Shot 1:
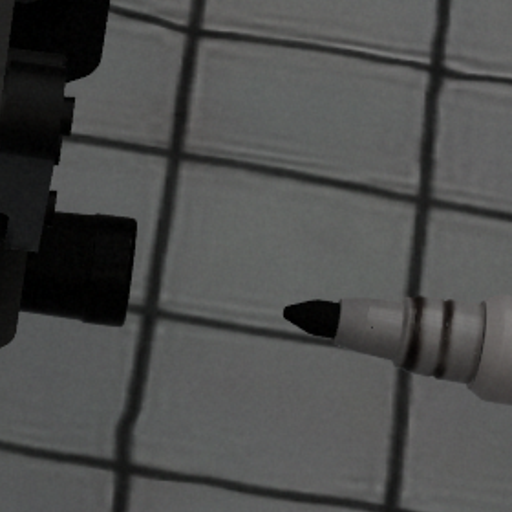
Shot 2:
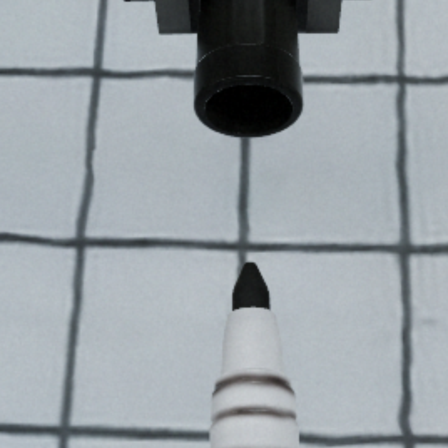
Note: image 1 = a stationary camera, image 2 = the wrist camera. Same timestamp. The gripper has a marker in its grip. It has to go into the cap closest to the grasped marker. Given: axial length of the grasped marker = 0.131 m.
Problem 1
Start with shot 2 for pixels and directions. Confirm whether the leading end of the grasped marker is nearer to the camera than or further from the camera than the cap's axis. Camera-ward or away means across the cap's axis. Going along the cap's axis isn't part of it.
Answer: further
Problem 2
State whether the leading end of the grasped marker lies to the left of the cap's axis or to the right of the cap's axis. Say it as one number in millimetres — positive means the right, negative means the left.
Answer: -0.1
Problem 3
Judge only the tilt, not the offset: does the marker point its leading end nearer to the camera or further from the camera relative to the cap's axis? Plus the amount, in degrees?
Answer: nearer, 4 deg
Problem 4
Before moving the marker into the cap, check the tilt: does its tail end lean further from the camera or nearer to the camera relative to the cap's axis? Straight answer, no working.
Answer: further
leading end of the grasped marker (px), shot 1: (283, 311)
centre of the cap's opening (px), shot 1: (130, 273)
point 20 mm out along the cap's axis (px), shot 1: (266, 290)
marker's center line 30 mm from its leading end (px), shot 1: (480, 345)
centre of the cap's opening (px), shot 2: (248, 110)
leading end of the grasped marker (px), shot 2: (250, 263)
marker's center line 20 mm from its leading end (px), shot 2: (253, 397)
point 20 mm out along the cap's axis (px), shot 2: (250, 230)
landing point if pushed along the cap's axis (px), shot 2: (248, 125)
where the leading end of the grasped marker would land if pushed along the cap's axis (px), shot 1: (127, 292)
